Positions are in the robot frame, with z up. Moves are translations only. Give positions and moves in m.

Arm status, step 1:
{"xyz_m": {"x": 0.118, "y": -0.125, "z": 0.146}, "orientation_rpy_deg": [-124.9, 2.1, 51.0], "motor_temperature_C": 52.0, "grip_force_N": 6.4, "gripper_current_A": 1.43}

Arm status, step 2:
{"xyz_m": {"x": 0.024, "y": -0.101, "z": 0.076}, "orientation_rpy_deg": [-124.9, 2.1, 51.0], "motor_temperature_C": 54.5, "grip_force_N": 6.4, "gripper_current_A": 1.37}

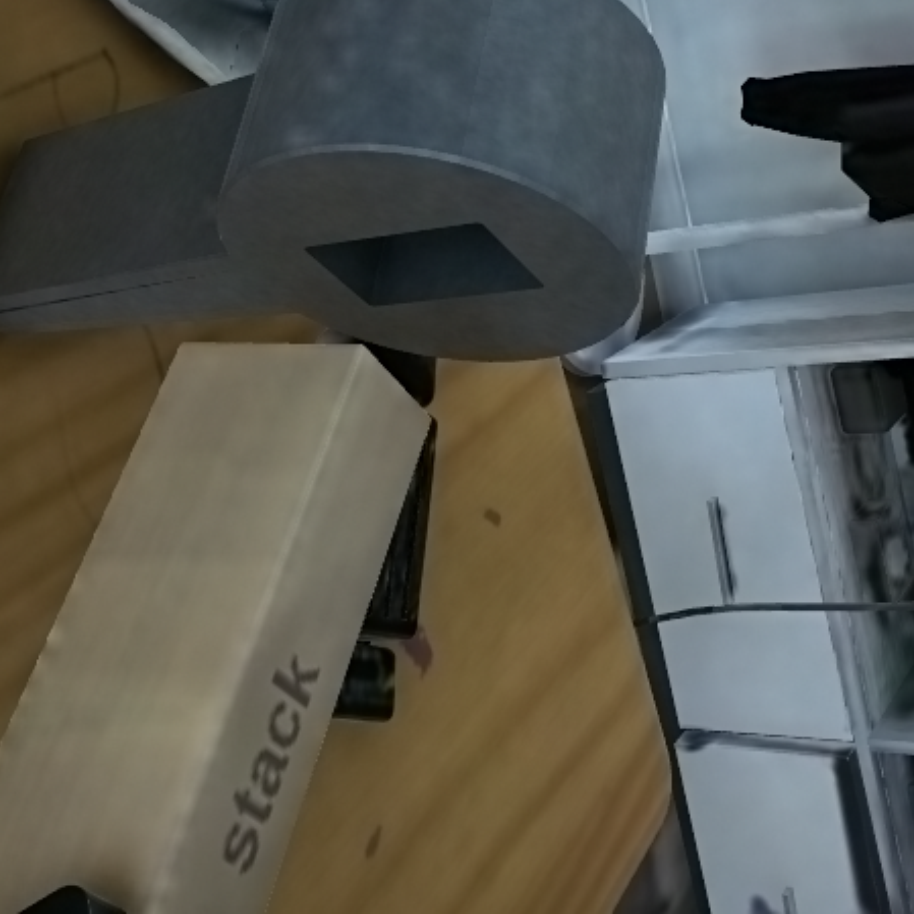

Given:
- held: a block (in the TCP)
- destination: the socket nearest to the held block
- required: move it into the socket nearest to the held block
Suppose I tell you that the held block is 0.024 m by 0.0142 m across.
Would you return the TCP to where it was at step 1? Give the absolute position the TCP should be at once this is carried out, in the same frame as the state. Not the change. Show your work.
Now at {"x": 0.024, "y": -0.101, "z": 0.076}
Move by {"x": 0.094, "y": -0.024, "z": 0.070}
x: 0.024 + 0.094 = 0.118
y: -0.101 - 0.024 = -0.125
z: 0.076 + 0.070 = 0.146
Final answer: {"x": 0.118, "y": -0.125, "z": 0.146}
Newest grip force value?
6.4 N
